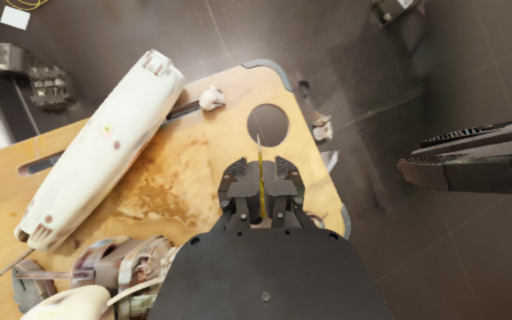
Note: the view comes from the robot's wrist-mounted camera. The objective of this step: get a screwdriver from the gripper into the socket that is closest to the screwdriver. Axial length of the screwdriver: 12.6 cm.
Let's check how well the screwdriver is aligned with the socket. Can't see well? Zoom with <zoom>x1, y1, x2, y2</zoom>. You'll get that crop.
<zoom>210, 150, 310, 250</zoom>
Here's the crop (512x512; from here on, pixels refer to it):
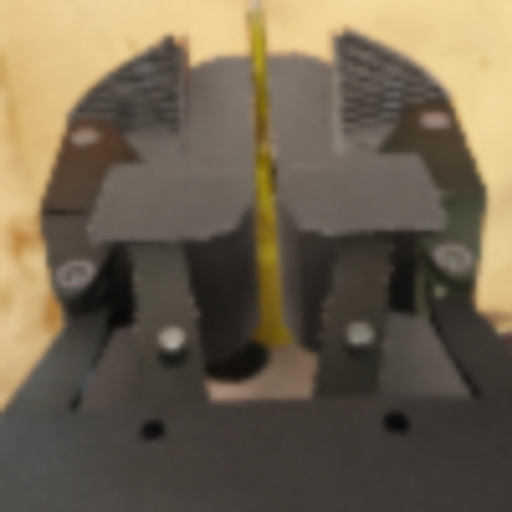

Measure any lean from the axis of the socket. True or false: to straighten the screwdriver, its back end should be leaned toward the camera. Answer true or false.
false

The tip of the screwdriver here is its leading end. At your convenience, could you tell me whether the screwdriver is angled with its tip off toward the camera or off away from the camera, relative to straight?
Away

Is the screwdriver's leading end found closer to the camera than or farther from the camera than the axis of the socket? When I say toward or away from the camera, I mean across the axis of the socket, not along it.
farther

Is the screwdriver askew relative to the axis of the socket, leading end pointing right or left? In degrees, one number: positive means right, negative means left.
-0.5

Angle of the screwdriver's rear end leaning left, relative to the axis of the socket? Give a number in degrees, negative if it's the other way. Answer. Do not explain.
-0.5

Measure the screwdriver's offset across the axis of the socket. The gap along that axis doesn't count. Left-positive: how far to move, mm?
13.5 mm

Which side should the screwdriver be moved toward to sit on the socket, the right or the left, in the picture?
left

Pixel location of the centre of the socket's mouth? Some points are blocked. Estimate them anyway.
(232, 356)

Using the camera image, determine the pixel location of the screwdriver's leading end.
(274, 326)

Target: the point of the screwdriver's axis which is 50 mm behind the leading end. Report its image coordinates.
(267, 189)

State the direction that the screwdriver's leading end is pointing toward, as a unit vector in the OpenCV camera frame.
[0.07, 0.91, 0.41]

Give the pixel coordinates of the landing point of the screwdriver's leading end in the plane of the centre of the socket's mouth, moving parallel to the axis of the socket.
(275, 332)
